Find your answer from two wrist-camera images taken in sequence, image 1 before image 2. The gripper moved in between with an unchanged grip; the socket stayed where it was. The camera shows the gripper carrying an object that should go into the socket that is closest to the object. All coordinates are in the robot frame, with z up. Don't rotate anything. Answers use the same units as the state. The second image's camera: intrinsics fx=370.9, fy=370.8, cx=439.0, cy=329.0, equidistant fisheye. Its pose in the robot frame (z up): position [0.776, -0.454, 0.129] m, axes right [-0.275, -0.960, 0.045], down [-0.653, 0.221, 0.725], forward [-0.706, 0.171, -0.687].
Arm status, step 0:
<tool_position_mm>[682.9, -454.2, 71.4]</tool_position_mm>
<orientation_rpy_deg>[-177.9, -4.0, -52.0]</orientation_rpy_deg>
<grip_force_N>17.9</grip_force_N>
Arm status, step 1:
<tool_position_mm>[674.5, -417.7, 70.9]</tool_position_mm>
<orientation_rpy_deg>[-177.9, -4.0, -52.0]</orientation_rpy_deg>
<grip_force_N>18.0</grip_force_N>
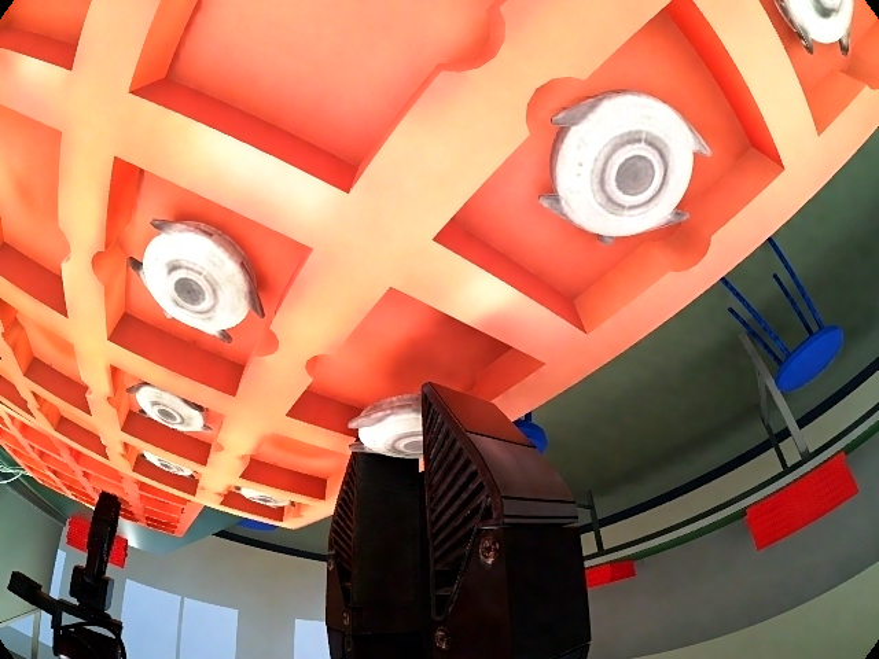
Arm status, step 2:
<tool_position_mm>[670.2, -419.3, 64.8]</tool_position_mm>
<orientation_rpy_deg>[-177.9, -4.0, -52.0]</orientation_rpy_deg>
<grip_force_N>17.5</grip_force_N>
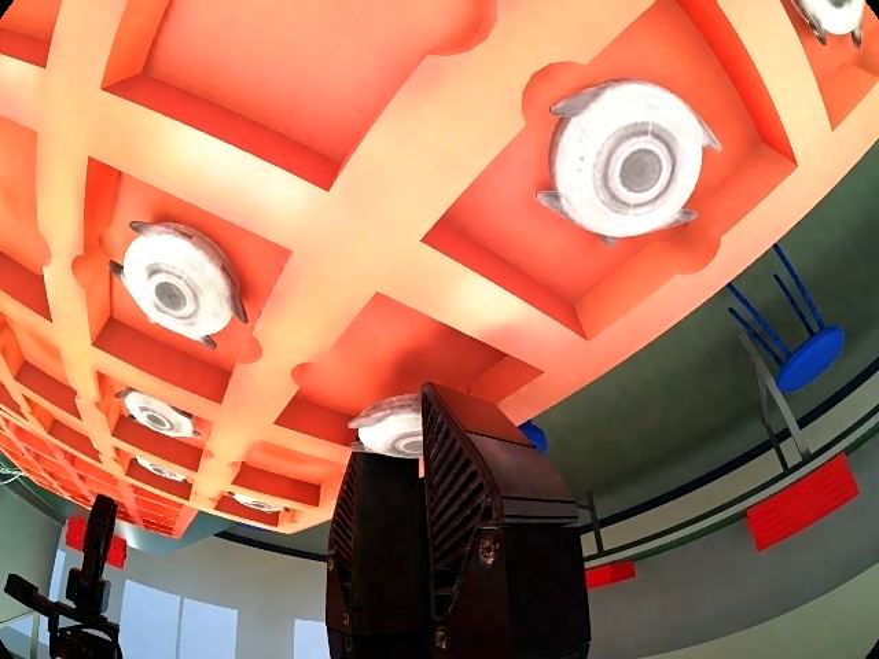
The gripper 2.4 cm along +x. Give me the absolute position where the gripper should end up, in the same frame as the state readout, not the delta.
[694.2, -419.3, 64.8]
